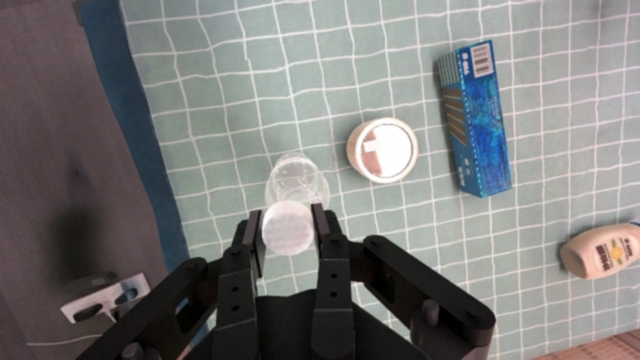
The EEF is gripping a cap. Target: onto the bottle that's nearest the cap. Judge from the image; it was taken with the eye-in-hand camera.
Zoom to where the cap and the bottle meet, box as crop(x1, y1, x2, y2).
crop(220, 170, 320, 270)
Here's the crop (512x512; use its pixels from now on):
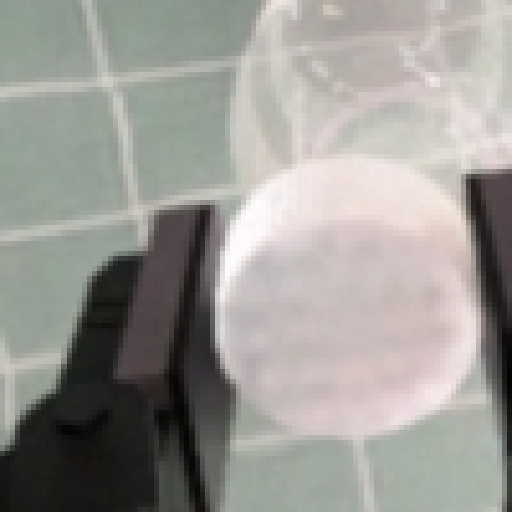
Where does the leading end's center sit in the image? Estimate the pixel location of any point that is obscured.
(350, 268)
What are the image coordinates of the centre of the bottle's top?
(408, 209)
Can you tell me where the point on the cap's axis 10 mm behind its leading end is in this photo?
(350, 313)
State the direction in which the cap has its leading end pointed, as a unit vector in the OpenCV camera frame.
[-0.10, -0.36, 0.93]
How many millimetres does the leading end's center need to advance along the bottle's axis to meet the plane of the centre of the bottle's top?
Can't tell exactly at this size: about 27 to 49 mm. A closer look would help.
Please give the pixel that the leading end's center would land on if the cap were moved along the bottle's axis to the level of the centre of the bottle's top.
(351, 192)
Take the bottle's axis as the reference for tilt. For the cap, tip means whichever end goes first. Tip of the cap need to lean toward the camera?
No
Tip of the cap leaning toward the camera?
Yes
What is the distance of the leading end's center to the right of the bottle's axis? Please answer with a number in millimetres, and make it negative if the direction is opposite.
-8.1
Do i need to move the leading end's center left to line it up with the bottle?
no
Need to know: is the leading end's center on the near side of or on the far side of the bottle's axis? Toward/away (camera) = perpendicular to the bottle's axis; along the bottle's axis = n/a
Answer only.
near side
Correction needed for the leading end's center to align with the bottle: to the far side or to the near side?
far side
